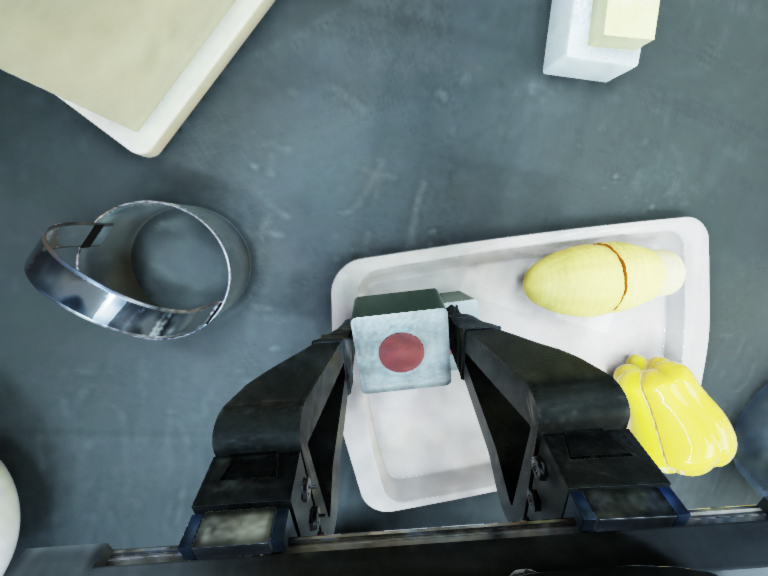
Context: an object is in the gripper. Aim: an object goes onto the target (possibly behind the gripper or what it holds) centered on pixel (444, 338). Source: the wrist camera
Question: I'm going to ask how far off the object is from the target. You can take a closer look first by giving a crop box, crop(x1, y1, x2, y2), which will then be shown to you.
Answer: crop(200, 120, 540, 460)
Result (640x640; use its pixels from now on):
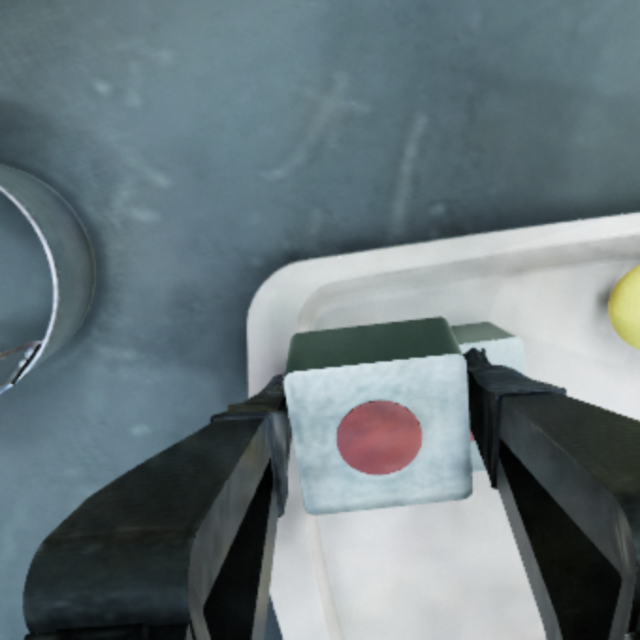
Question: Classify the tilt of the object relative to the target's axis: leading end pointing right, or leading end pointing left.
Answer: right
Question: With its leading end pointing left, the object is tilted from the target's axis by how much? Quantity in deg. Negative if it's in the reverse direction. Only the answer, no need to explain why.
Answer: -6.8
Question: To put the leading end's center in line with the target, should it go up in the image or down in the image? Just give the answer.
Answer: down
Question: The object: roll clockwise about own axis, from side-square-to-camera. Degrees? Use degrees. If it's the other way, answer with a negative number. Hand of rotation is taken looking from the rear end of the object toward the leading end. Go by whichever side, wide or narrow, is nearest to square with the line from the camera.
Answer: 1.1
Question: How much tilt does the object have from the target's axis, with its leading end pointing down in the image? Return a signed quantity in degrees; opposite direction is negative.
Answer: -10.2
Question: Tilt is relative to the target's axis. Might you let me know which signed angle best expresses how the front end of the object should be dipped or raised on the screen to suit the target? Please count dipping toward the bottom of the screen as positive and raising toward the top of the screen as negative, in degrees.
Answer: +10.2°
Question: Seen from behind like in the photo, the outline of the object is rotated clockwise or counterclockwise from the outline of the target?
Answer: counterclockwise
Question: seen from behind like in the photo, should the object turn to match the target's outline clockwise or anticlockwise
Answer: clockwise
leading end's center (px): (375, 391)
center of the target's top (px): (460, 411)
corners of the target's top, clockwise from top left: (385, 354), (525, 336), (530, 465), (396, 486)
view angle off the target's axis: 26.7 degrees
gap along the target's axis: 6.0 mm
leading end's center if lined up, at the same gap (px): (467, 419)
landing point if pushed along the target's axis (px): (371, 383)
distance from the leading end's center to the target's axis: 25.3 mm
